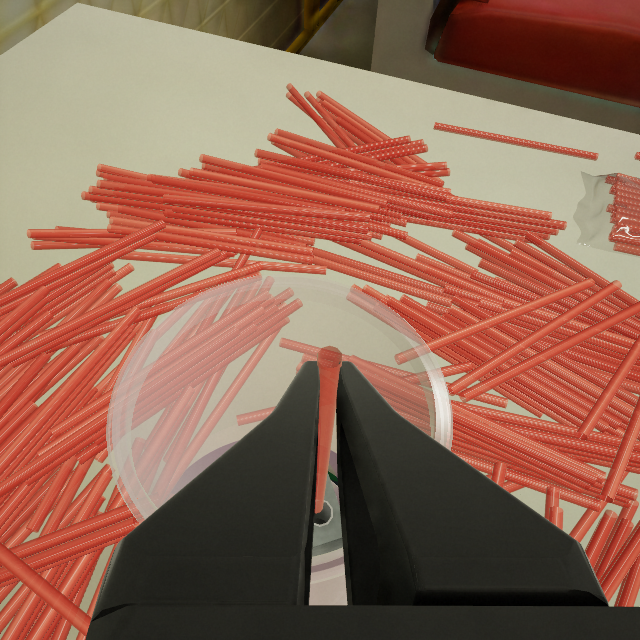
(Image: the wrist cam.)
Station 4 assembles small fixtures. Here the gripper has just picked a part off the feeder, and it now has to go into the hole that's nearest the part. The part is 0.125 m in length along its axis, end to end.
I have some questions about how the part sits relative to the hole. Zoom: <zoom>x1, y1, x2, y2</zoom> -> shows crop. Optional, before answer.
<zoom>260, 460, 360, 560</zoom>
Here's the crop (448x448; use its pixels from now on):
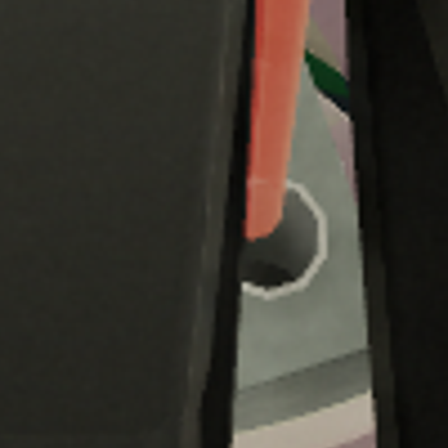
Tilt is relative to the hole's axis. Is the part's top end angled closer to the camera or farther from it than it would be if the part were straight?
It's angled closer to the camera.
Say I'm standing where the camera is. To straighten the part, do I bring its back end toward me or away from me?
Away
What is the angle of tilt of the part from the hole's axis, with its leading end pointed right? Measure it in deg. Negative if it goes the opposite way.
0
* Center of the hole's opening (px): [267, 235]
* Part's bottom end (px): [251, 207]
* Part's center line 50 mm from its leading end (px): [267, 30]
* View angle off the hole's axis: 19°
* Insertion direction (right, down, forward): [-0.04, 0.61, 0.79]
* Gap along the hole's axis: 8 mm
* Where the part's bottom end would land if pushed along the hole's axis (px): [248, 236]
